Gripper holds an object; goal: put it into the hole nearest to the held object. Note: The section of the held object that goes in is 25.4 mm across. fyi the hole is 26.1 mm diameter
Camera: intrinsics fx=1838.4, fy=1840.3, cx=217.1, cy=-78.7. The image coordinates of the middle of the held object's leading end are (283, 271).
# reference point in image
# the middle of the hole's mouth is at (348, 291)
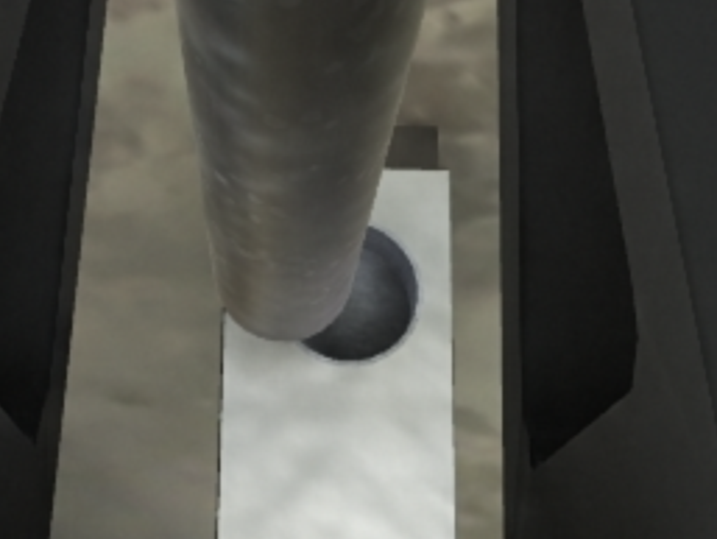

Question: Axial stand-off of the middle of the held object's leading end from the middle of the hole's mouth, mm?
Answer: Hard to tell when looking along the axis: probably 9 to 45 mm. A side view would settle it.
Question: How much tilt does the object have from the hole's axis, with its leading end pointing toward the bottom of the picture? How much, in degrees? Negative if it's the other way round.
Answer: -1
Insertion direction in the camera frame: [0.02, 0.37, 0.93]
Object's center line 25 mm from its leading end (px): (285, 245)
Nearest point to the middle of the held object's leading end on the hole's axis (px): (351, 276)
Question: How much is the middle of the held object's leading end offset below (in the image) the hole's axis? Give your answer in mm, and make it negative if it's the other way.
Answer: -1.0
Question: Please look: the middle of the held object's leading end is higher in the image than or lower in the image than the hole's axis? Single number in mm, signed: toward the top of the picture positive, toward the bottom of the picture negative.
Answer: 1.0
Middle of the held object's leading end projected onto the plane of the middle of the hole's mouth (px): (282, 286)
